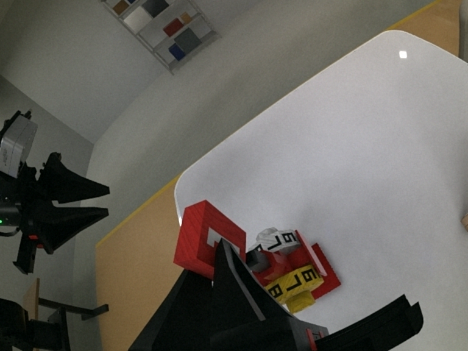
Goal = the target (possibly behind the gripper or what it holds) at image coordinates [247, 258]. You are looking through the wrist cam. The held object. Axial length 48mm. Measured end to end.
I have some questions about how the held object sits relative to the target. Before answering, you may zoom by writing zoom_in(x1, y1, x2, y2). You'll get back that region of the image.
zoom_in(180, 210, 280, 310)
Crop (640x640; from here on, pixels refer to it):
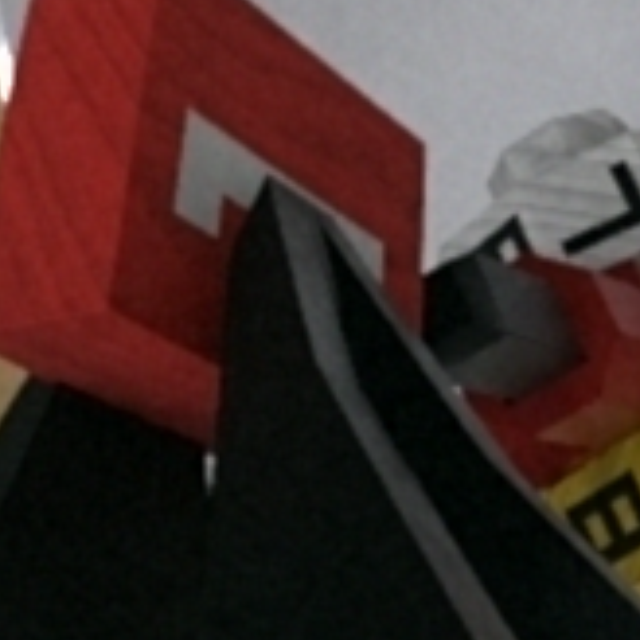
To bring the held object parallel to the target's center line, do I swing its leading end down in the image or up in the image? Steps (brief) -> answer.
Leading end at (352, 311)
30 mm back along its center line: (185, 207)
If it were straight, that would be at (194, 258)
The difference has a component of 45.5 px up in the image
At about 9.89 px/mm, that's 45.5 / 9.89 = 4.6 mm
Its rear end leans asin(4.6 / 30) = 9° that way, so its leading end points down in the image
Final answer: up
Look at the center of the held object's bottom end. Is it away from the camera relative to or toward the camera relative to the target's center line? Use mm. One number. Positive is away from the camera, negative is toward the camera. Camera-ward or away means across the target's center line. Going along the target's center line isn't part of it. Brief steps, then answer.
Leading end at (352, 311), target at (431, 307)
Gap along the axis ≈ 6.5 mm
Pushed straight on, it lands at (381, 320)
Its miss has a component of 43.0 px away from the camera
Scale that way ≈ 7.29 px/mm
Offset = 43.0 / 7.29 = 5.9 mm
Final answer: +5.9
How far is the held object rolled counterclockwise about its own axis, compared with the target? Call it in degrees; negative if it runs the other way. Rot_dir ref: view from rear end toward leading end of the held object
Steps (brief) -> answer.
Across its leading end, its midline runs from (343, 475) to (361, 161)
Matched to the target, that would run from (380, 465) to (329, 174)
So it's rolled about 14° clockwise
Final answer: -14
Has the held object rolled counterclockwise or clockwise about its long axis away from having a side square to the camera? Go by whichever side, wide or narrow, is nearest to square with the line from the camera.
counterclockwise
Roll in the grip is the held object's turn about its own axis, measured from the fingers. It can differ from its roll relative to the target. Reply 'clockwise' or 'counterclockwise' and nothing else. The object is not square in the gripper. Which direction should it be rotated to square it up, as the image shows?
counterclockwise
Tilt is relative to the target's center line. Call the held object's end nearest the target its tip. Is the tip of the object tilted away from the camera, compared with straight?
No
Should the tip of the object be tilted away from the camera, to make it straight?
Yes
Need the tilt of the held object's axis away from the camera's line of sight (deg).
41°
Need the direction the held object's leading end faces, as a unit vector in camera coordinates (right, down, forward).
[0.56, 0.60, 0.57]
